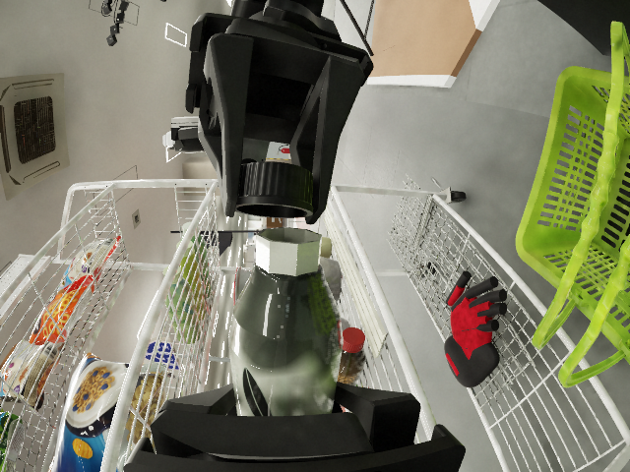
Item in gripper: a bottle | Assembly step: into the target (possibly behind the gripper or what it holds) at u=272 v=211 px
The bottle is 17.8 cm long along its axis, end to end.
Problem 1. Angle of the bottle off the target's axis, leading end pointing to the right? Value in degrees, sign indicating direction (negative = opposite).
0
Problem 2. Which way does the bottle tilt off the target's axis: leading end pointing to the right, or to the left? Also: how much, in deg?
0°
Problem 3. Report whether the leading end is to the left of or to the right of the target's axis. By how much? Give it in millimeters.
Right, 7.6 mm
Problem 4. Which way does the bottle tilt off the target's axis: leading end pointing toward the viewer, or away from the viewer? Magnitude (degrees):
Toward, 20°
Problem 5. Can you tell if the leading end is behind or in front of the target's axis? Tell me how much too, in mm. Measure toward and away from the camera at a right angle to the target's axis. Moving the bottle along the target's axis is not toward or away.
Hard to tell from this view: probably between 1.0 mm behind and 11.0 mm behind. I'd look again from closer, or from another side.
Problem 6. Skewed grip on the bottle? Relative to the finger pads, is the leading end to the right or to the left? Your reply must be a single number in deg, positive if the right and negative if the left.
0
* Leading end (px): [290, 234]
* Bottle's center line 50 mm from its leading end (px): [285, 338]
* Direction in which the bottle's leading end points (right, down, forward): [0.07, -0.97, -0.25]
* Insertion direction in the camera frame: [0.04, -1.00, 0.09]
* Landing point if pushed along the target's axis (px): [291, 213]
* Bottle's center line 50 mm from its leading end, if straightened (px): [285, 356]
